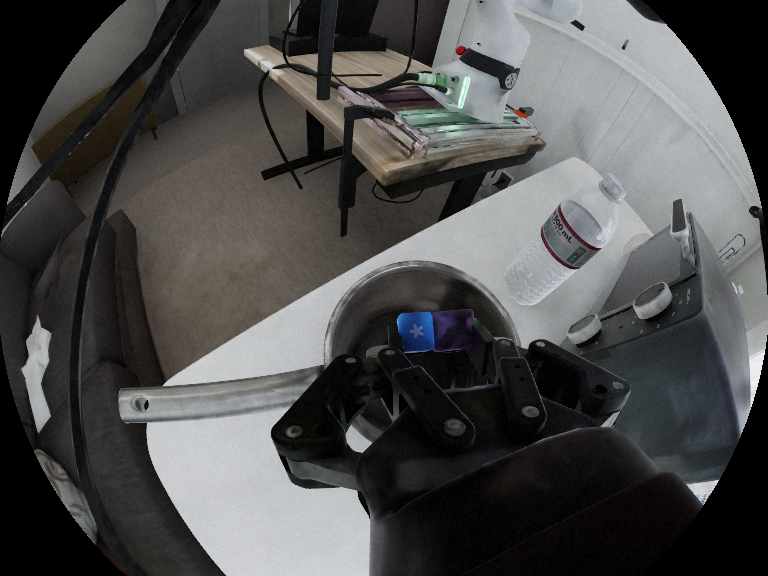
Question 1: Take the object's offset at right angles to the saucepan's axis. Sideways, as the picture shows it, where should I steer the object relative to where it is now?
Further right

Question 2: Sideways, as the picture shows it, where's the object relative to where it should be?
Too far left

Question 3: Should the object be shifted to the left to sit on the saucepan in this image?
No

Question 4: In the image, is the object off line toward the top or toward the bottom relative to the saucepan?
Toward the top

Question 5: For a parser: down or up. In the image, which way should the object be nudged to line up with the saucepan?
down

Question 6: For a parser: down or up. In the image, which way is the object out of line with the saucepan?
up

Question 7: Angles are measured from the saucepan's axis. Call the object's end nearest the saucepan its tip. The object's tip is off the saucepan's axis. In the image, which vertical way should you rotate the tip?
Down

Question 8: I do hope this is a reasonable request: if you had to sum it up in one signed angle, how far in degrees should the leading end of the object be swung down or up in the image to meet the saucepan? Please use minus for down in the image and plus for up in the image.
-11°

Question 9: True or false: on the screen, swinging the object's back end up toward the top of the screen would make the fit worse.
False

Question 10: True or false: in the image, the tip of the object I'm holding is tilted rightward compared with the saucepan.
True

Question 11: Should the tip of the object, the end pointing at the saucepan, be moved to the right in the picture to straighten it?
No
